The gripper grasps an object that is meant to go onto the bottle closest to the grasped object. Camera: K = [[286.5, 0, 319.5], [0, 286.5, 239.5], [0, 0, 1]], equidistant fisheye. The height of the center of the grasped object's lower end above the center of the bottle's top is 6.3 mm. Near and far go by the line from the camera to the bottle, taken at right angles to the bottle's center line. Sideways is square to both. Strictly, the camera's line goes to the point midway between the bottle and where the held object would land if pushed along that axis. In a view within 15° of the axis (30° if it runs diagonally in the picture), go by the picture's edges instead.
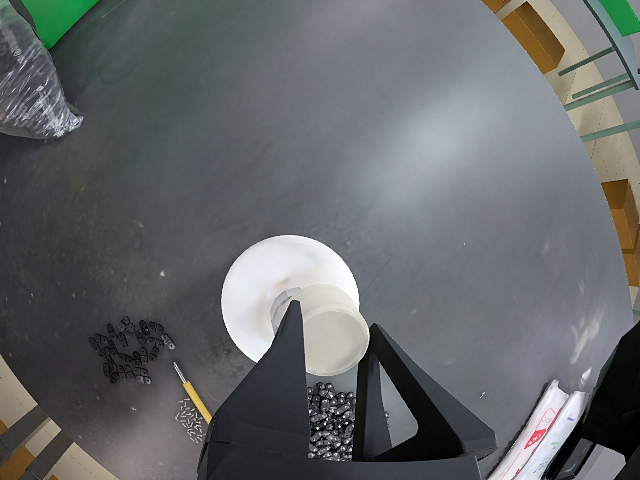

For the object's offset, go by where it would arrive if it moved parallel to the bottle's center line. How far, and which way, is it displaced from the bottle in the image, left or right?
9.0 mm right

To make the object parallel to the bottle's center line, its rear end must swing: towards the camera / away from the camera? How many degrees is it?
Towards, 6°

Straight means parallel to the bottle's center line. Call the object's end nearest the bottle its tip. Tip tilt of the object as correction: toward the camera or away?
As correction, the tip should be tilted 6° away from the camera.

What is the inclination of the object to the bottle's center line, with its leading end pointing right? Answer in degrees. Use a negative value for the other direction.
6

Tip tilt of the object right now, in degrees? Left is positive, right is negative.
-6°
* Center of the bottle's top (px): (301,323)
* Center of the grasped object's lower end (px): (320,320)
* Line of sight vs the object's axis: 26°
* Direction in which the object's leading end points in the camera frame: [-0.16, -0.14, 0.98]
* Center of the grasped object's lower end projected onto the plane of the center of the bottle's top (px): (318,317)
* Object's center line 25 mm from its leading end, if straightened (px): (332,335)
